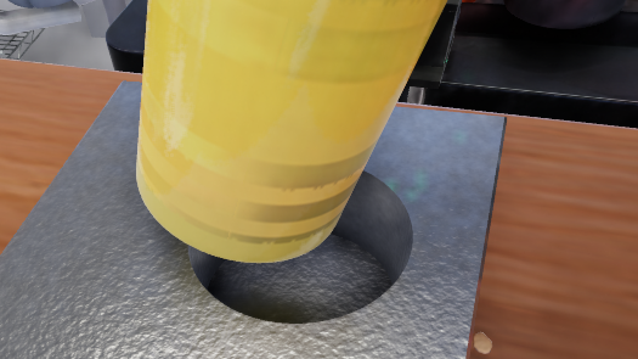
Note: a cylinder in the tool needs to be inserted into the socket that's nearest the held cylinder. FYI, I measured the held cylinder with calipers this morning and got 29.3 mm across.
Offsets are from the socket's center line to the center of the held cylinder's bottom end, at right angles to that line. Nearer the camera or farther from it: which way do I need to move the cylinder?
Nearer the camera.

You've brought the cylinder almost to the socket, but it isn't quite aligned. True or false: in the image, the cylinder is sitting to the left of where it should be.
True

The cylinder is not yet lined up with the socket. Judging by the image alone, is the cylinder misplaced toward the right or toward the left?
Toward the left

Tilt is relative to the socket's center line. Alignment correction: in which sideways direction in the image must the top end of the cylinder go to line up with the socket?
Left

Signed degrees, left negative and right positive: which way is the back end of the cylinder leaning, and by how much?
+18°

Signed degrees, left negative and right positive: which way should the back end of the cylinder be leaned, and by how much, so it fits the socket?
-18°
